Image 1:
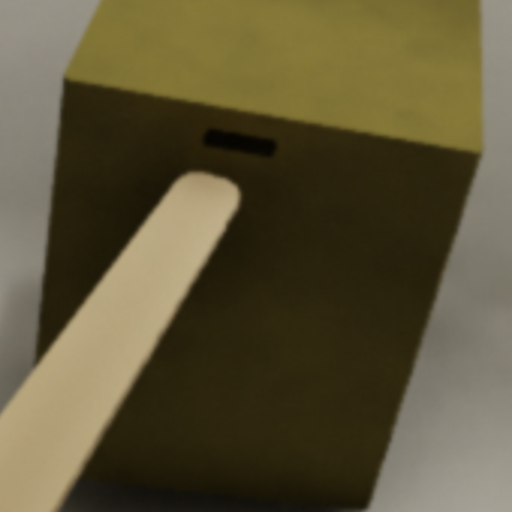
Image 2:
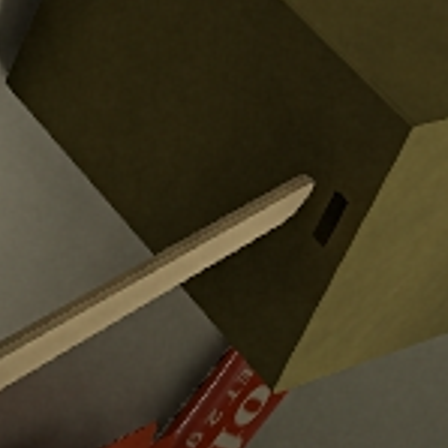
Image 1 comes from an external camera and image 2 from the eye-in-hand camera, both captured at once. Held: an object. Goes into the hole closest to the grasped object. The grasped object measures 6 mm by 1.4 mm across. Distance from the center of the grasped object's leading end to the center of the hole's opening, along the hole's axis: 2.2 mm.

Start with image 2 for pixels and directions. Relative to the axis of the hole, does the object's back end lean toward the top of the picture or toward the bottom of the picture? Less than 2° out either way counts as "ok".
down
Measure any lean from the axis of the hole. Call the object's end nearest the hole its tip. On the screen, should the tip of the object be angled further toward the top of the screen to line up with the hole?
No
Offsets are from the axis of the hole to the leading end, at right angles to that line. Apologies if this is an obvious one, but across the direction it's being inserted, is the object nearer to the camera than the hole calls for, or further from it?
further
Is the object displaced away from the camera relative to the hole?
Yes
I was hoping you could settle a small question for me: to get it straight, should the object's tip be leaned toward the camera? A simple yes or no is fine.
Yes
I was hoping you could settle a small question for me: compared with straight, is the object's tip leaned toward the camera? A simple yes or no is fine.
No
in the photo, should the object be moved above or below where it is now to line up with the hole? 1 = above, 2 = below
2
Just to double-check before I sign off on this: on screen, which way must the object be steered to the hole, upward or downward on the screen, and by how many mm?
Downward, 3.4 mm
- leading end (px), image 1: [215, 182]
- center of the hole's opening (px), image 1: [239, 142]
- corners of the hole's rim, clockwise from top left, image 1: [203, 127], [278, 140], [274, 157], [200, 145]
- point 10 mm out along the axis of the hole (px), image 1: [220, 216]
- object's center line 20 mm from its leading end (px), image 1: [144, 289]
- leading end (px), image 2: [302, 192]
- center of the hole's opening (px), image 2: [330, 218]
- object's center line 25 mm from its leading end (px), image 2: [194, 254]
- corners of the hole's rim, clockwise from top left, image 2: [336, 188], [349, 201], [323, 249], [311, 236]
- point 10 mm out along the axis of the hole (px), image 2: [266, 236]
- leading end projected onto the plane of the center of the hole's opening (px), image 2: [316, 189]
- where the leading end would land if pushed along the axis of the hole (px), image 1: [219, 167]
